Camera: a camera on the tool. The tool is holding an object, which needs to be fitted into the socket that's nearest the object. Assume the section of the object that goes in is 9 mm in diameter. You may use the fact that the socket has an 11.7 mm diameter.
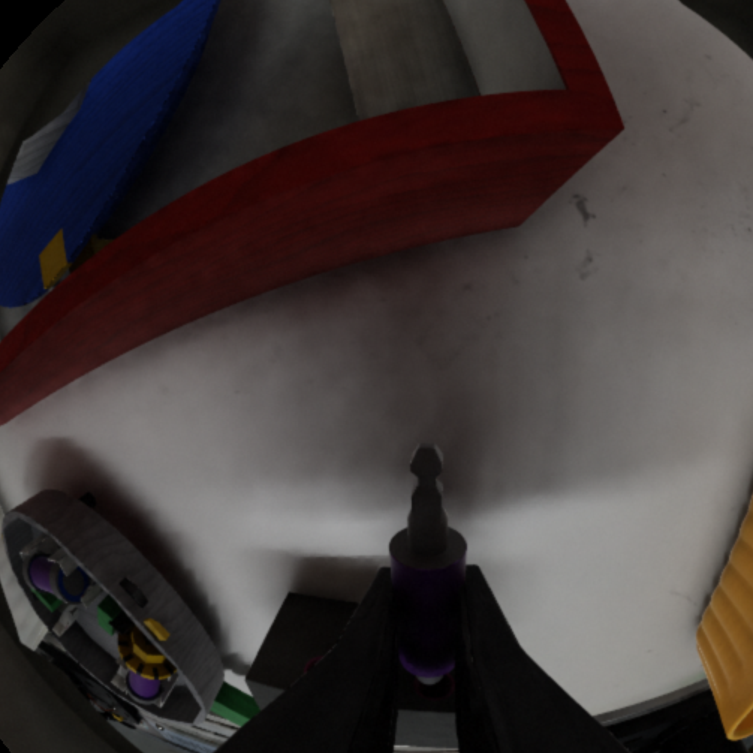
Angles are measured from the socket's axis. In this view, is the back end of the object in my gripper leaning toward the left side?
Yes
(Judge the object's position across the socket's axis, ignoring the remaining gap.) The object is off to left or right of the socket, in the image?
Left
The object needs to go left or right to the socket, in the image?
Right
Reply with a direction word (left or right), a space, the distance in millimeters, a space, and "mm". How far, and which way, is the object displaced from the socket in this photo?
left 1.8 mm
